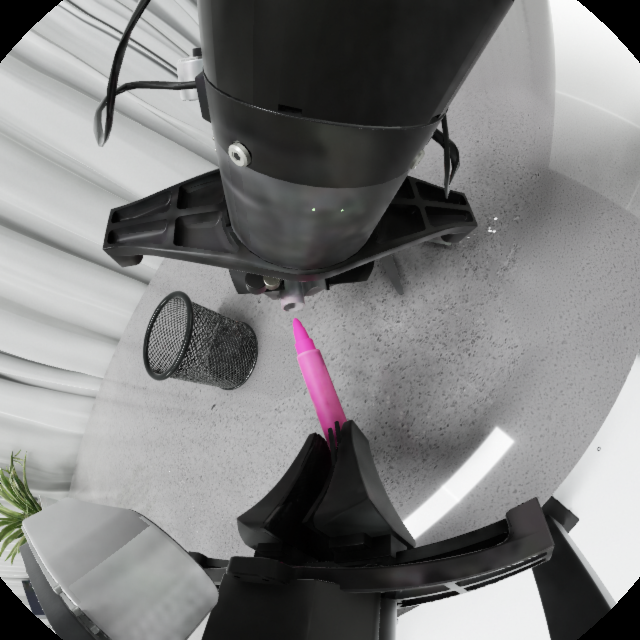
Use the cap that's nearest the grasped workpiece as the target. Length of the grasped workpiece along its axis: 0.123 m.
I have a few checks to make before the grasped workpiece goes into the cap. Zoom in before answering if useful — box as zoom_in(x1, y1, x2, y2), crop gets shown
zoom_in(240, 280, 340, 380)
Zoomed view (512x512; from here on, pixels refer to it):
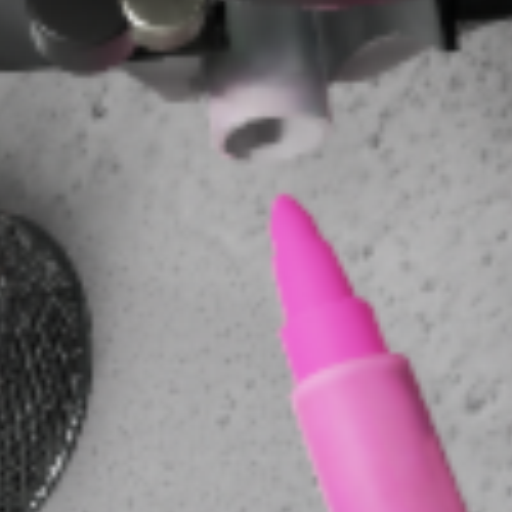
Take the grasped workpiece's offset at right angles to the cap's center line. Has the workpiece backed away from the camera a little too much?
Yes
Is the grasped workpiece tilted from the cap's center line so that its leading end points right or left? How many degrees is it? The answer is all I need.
left, 10.6°
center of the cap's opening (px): (272, 140)
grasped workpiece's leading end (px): (281, 196)
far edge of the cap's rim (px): (275, 160)
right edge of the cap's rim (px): (323, 133)
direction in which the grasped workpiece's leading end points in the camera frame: [-0.34, -0.87, 0.37]
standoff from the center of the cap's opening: 5.9 mm
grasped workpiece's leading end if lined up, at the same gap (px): (278, 183)
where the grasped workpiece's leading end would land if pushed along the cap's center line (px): (275, 153)
